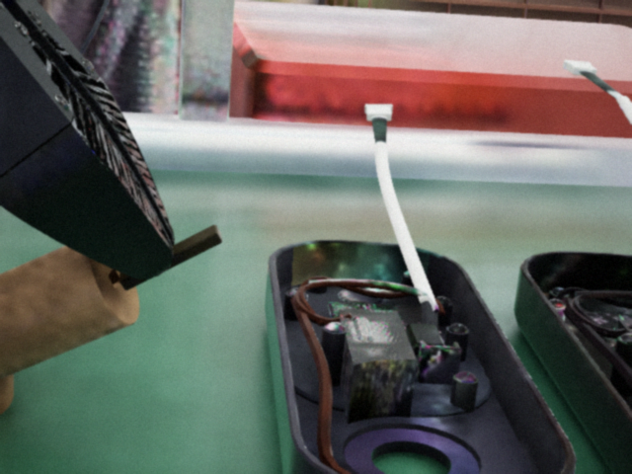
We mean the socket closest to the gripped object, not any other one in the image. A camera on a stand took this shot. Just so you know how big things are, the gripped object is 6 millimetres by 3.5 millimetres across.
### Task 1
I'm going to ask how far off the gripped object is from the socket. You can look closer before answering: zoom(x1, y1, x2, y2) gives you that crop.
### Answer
zoom(100, 200, 240, 340)
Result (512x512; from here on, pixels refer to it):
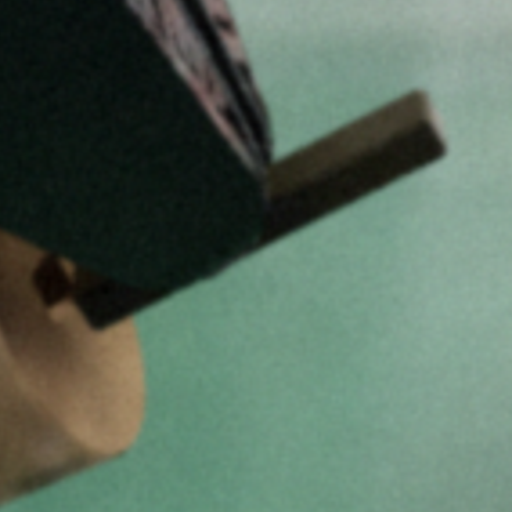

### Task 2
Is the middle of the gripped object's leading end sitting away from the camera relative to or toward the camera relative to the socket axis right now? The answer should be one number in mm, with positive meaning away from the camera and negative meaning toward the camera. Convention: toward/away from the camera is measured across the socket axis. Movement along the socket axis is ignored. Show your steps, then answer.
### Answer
Leading end at [82, 299], socket at [54, 286]
Gap along the axis ≈ 3.1 mm
Pushed straight in, it lands at [47, 314]
Its miss has a component of 18.2 px toward the camera
Scale that way ≈ 4.95 px/mm
Offset = 18.2 / 4.95 = 3.7 mm
Answer: -3.7

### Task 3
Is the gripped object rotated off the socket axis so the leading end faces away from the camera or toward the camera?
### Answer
Toward

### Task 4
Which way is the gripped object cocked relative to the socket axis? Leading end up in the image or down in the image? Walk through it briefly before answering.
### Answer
Leading end at [82, 299]
30 mm back along its center line: [436, 119]
If it were straight, that would be at [437, 148]
The difference has a component of 26.8 px up in the image
At about 13.58 px/mm, that's 26.8 / 13.58 = 2.0 mm
Its back end leans asin(2.0 / 30) = 4° that way, so its leading end points down in the image
Answer: Down

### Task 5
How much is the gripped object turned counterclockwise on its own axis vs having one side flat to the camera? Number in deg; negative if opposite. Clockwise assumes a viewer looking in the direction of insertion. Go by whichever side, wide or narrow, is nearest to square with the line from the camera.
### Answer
25

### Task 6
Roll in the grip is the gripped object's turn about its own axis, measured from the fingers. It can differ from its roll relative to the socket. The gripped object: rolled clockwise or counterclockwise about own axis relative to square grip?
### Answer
Counterclockwise
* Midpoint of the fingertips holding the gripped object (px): [232, 240]
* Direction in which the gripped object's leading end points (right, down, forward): [-0.89, 0.45, 0.07]
